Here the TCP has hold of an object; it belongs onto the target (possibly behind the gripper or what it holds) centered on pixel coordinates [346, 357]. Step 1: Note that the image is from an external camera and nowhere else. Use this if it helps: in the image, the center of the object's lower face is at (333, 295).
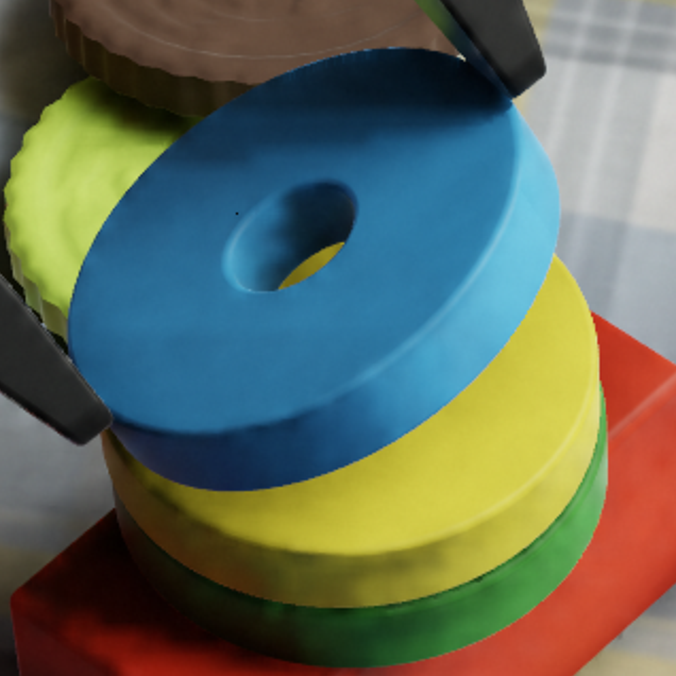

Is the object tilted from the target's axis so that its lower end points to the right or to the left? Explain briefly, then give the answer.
Lower end at (333, 295)
10 mm back along its center line: (278, 219)
If it were straight, that would be at (327, 216)
The difference has a component of 49.1 px to the left
At about 11.84 px/mm, that's 49.1 / 11.84 = 4.1 mm
Its tail end leans asin(4.1 / 10) = 24° that way, so its lower end points to the right
Final answer: right
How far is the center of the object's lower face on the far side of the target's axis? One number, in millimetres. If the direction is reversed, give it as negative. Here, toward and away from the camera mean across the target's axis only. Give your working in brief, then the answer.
Lower end at (333, 295), target at (346, 357)
Gap along the axis ≈ 10.5 mm
Pushed straight on, it lands at (339, 376)
Its miss has a component of 18.5 px nearer to the camera
Scale that way ≈ 8.61 px/mm
Offset = 18.5 / 8.61 = 2.1 mm
Final answer: -2.1
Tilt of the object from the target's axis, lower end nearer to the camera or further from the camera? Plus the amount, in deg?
6° nearer
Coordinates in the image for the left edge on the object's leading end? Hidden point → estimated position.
(108, 392)
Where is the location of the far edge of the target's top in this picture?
(332, 172)
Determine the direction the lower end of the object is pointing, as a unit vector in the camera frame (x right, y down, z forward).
[0.46, 0.65, 0.60]
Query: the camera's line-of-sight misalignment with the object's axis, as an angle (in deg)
53
